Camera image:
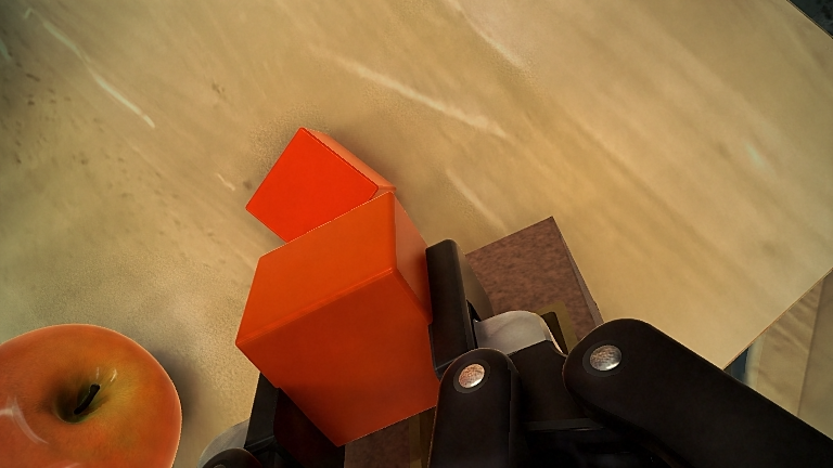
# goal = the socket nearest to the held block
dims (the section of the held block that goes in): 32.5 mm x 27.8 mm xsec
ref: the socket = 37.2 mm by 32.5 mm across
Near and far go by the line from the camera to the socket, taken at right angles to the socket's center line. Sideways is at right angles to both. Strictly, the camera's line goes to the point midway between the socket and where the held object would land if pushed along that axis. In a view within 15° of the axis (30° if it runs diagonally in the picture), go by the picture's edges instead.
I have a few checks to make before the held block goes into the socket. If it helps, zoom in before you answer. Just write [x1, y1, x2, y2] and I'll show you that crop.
[150, 38, 580, 468]
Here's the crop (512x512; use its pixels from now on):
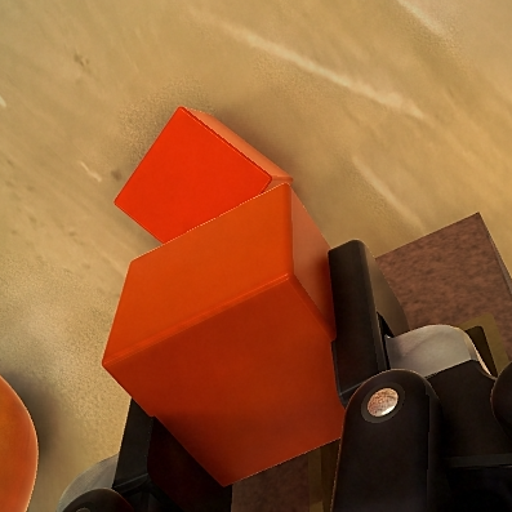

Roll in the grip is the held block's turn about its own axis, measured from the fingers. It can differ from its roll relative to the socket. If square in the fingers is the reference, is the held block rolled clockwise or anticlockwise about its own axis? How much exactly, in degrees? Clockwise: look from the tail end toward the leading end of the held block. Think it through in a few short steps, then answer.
Across its leading end, its midline runs from (222, 431) to (382, 361)
Square in the fingers, that would run from (223, 430) to (383, 361)
So it's rolled about 1° anticlockwise
=> anticlockwise, 1 deg

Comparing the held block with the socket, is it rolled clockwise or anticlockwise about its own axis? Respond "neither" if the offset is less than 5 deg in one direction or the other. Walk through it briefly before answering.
Across its leading end, its midline runs from (222, 431) to (382, 361)
Matched to the socket, that would run from (223, 430) to (383, 362)
So it's rolled about 1° anticlockwise
=> neither

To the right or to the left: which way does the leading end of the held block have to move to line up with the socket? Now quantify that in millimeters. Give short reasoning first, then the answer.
Leading end at (300, 397), socket at (407, 416)
Gap along the axis ≈ 17.9 mm
Pushed straight in, it lands at (346, 457)
Its miss has a component of 73.7 px to the left
Scale that way ≈ 5.32 px/mm
Offset = 73.7 / 5.32 = 13.9 mm
=> right, 13.9 mm

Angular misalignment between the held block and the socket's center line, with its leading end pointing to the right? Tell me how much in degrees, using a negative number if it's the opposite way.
+1

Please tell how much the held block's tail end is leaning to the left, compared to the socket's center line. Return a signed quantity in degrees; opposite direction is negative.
+1

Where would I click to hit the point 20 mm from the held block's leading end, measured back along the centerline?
(241, 320)

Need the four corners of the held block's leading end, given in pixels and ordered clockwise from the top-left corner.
(227, 379), (374, 312), (393, 419), (218, 492)

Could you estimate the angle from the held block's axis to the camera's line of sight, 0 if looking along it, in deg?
52 deg

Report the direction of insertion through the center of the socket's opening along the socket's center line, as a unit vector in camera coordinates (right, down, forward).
[0.47, 0.73, 0.50]
